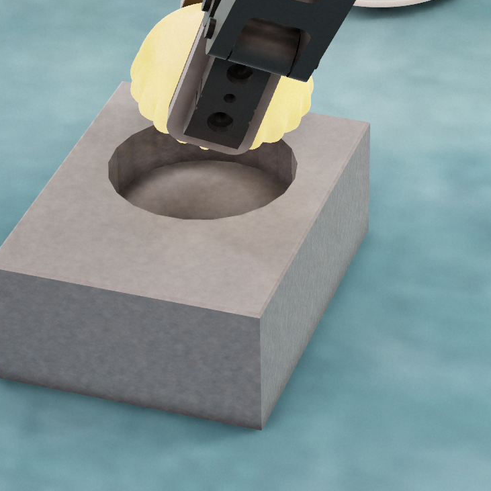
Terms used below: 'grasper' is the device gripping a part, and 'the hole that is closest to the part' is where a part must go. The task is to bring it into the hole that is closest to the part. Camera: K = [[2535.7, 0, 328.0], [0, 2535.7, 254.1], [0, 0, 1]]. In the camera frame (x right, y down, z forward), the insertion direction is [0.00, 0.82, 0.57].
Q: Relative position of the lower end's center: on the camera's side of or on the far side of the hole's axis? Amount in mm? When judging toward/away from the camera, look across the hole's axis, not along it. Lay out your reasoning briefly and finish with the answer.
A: Lower end at [220, 99], hole at [202, 166]
Gap along the axis ≈ 15.5 mm
Pushed straight in, it lands at [221, 150]
Its miss has a component of 16.2 px away from the camera
Scale that way ≈ 2.08 px/mm
Offset = 16.2 / 2.08 = 7.8 mm
Answer: far side, 7.8 mm

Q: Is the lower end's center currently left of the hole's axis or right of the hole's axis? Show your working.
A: Lower end at [220, 99], hole at [202, 166]
Gap along the axis ≈ 15.5 mm
Pushed straight in, it lands at [221, 150]
Its miss has a component of 19.4 px right
Scale that way ≈ 3.85 px/mm
Offset = 19.4 / 3.85 = 5.0 mm
Answer: right

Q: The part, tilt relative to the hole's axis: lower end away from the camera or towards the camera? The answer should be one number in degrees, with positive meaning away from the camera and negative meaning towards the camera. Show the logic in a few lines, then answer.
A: Lower end at [220, 99]
10 mm back along its center line: [223, 68]
If it were straight, that would be at [219, 65]
The difference has a component of 2.7 px towards the camera
At about 2.01 px/mm, that's 2.7 / 2.01 = 1.3 mm
Its back end leans asin(1.3 / 10) = 7° that way, so its lower end points away from the camera
Answer: 7
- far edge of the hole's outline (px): [201, 116]
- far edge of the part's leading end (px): [219, 45]
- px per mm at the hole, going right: 3.9
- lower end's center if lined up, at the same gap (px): [201, 115]
